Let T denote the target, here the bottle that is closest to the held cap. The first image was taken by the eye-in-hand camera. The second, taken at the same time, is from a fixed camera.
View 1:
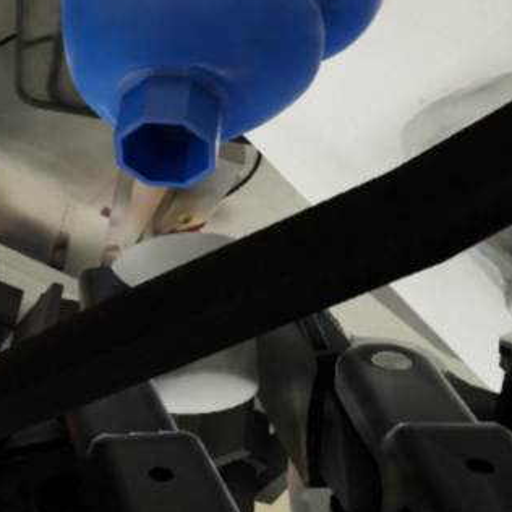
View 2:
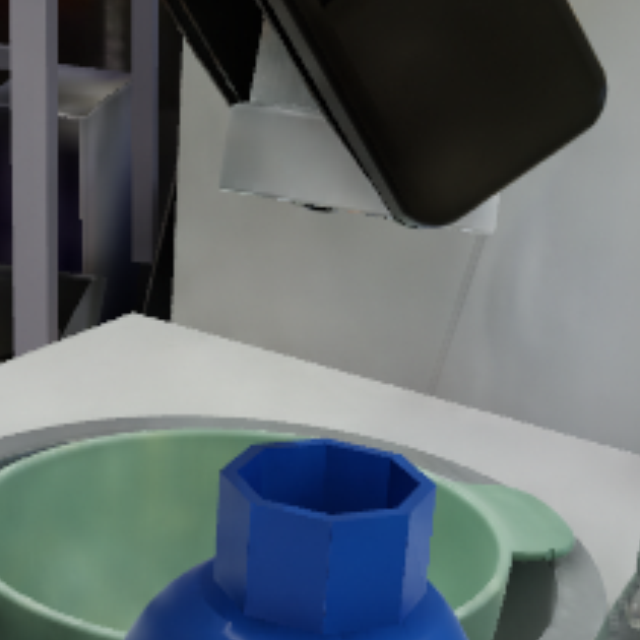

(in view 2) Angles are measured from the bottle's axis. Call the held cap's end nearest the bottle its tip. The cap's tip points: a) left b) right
a

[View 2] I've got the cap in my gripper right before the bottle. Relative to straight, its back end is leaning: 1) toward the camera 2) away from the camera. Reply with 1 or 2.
2

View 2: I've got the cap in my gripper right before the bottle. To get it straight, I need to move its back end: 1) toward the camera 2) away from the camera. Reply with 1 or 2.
1

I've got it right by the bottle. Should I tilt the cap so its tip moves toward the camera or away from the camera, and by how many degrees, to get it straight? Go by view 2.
Tip away from the camera, 15.6°

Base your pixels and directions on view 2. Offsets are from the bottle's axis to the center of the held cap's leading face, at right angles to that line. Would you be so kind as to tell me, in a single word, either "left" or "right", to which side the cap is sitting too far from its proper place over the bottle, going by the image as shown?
right

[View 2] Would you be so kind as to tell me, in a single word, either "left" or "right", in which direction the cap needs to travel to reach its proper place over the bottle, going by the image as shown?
left

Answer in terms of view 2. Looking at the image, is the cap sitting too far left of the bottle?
No

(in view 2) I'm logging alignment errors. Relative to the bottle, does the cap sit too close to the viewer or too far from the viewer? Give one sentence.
It sits too far from the viewer.

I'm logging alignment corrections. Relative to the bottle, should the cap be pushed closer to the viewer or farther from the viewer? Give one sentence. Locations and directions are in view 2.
It should be pushed closer to the viewer.
